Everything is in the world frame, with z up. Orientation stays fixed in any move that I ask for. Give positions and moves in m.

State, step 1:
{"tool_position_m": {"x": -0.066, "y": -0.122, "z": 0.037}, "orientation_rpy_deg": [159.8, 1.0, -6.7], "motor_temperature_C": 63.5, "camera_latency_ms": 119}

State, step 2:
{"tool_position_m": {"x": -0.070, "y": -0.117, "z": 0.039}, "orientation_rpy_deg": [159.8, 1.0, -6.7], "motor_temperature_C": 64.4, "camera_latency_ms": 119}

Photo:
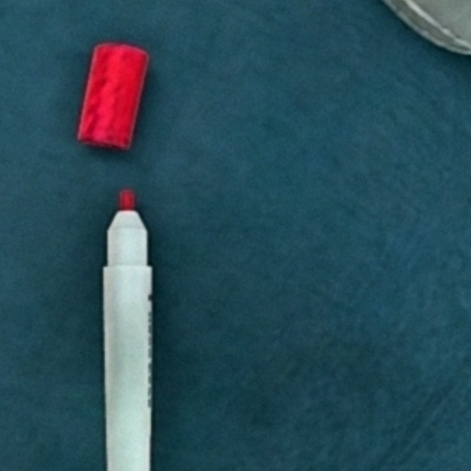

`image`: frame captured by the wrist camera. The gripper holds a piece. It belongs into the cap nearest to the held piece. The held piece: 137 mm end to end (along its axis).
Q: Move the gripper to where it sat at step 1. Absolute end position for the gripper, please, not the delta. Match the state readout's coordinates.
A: {"x": -0.066, "y": -0.122, "z": 0.037}
